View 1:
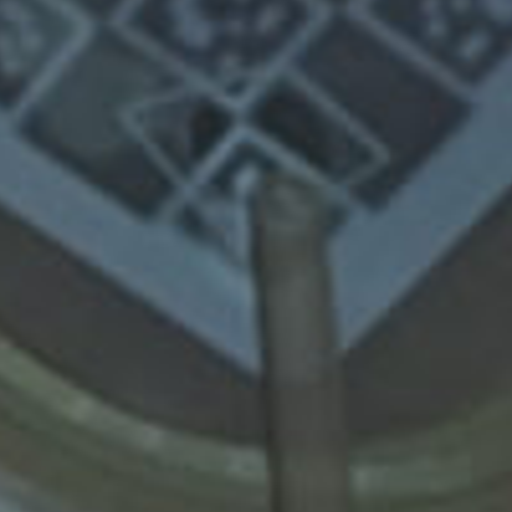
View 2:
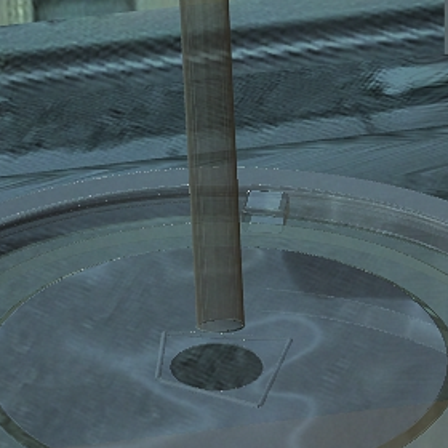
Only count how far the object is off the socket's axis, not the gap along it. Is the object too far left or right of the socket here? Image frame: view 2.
left
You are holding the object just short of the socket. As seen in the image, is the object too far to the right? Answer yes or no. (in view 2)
No
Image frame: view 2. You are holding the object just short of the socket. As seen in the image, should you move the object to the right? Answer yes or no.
Yes
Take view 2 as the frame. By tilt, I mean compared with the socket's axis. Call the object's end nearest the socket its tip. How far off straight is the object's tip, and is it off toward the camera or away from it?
14°, toward the camera
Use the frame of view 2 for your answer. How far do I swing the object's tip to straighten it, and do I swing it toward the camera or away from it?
14°, away from the camera
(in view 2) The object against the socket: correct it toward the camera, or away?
toward the camera
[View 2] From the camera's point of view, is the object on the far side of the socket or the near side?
The far side
